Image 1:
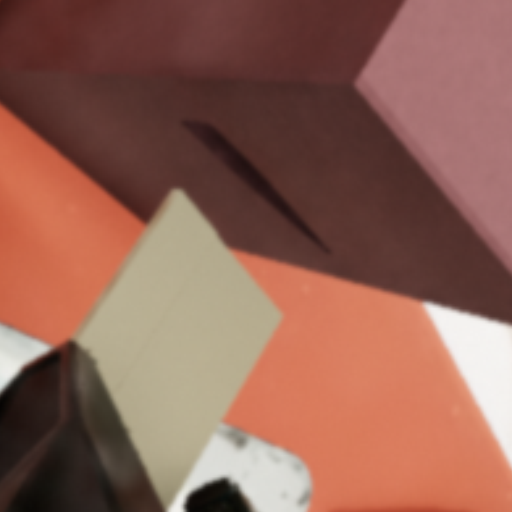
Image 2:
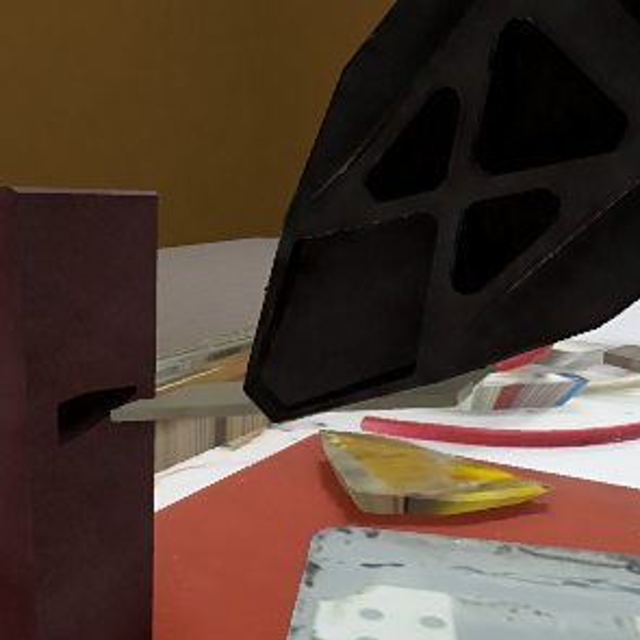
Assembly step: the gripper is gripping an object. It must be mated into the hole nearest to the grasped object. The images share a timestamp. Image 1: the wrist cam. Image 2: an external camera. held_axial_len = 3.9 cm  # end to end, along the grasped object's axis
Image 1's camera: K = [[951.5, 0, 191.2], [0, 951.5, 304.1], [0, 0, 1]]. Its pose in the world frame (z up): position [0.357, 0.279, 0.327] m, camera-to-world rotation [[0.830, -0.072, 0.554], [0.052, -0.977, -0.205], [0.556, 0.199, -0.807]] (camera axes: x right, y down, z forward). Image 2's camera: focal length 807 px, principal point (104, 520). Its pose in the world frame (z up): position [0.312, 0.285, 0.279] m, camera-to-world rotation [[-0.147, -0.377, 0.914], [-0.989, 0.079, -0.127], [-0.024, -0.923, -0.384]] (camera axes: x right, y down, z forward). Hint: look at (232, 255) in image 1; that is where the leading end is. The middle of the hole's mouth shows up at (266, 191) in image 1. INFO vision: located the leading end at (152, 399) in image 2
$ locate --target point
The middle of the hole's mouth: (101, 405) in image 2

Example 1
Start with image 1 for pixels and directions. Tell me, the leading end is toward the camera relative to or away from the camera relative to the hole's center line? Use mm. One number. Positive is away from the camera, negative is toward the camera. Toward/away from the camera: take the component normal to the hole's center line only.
-1.7

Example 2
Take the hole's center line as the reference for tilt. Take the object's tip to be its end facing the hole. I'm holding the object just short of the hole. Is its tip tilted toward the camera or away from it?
Away from the camera.

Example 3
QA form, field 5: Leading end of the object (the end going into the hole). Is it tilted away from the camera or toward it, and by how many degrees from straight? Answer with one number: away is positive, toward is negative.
13°

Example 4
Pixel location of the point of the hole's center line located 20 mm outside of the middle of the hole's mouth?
(162, 359)

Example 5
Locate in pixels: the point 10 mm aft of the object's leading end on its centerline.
(181, 336)

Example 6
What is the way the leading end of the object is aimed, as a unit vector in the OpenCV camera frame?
[0.50, -0.79, 0.36]

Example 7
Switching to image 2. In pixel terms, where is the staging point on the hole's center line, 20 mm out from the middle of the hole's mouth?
(245, 420)

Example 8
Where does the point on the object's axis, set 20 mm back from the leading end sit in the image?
(300, 391)

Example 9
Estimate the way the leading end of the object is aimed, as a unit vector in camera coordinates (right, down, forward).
[-0.81, -0.04, 0.59]

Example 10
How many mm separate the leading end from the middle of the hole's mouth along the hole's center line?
7.8 mm

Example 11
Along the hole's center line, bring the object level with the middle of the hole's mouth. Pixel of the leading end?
(98, 394)

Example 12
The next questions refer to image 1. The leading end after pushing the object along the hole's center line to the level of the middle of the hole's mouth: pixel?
(272, 190)

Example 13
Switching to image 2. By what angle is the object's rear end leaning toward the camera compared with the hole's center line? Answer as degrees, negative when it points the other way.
10

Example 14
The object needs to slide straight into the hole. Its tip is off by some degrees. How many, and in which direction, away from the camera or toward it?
10 degrees, away from the camera.
